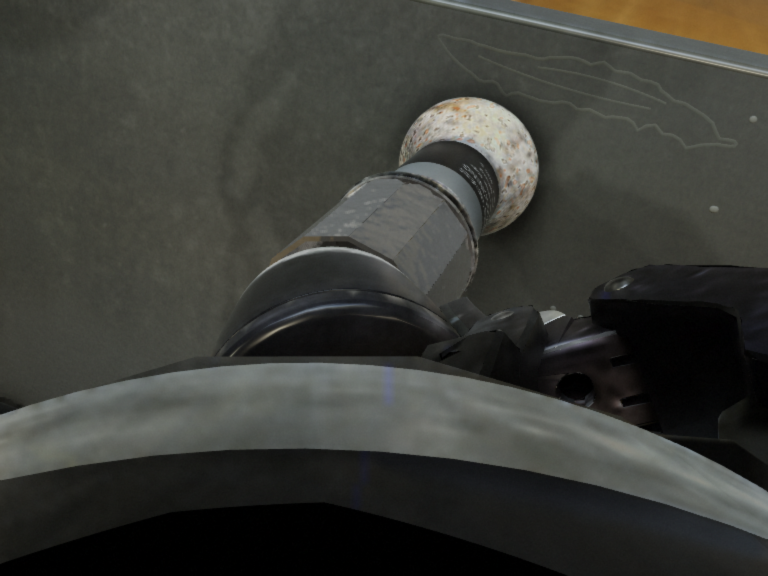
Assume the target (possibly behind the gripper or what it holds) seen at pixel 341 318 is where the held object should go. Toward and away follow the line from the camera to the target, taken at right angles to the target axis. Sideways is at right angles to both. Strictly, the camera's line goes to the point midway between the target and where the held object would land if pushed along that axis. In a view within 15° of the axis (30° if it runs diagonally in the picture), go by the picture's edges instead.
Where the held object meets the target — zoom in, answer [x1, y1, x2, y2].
[150, 150, 490, 490]
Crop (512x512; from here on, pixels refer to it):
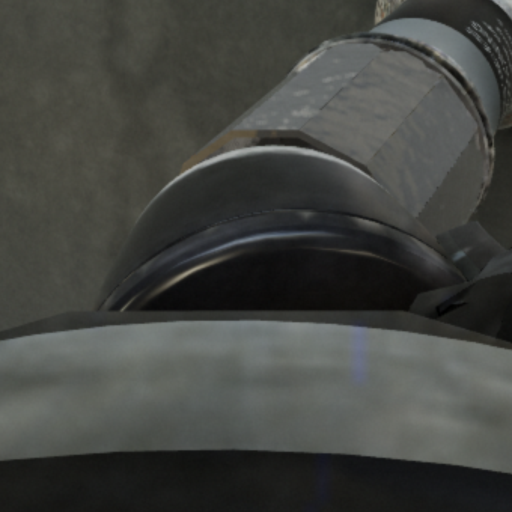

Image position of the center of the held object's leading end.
[272, 289]

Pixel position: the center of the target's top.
[287, 254]

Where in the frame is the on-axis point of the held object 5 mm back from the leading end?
[274, 302]

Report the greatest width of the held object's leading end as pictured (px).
305 px

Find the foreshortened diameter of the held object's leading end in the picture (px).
278 px

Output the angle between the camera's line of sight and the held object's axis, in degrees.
24°

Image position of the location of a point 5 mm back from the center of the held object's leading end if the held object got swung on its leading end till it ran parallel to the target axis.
[259, 304]

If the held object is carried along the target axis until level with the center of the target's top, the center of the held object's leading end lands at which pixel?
[309, 244]

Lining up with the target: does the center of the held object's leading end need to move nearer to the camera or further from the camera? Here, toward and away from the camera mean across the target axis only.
Further

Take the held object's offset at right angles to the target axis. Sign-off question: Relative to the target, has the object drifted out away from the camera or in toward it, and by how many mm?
In toward the camera, 4.8 mm

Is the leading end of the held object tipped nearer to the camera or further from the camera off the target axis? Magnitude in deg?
Further, 23°

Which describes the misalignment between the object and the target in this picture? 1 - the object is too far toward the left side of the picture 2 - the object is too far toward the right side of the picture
2

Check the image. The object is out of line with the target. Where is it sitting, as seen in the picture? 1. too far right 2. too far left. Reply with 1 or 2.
1
